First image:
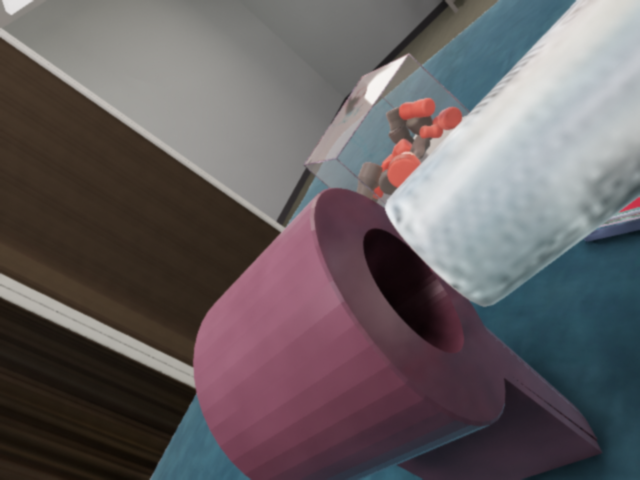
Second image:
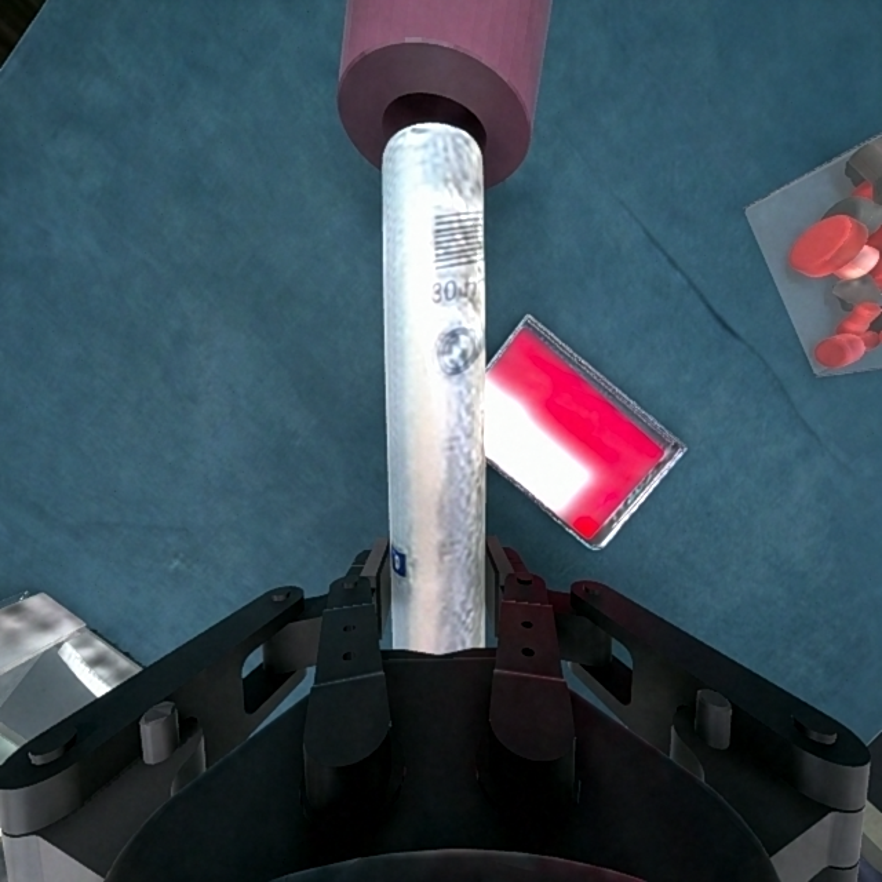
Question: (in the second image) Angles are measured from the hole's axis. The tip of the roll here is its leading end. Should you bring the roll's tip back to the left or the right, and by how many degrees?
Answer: The right, 9°

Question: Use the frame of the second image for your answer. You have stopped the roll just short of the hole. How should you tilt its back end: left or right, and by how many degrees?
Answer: Left, 9°

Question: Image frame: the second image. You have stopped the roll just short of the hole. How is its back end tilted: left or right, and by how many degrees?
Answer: Right, 9°

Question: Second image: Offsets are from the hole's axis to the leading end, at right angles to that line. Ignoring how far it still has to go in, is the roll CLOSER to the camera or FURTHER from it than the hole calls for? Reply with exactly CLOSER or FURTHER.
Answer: CLOSER

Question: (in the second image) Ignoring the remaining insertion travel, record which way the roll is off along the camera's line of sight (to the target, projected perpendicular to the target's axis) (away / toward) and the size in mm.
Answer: Toward, 4 mm

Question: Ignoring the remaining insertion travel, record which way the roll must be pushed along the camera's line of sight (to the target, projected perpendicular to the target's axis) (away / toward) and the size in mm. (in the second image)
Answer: Away, 4 mm
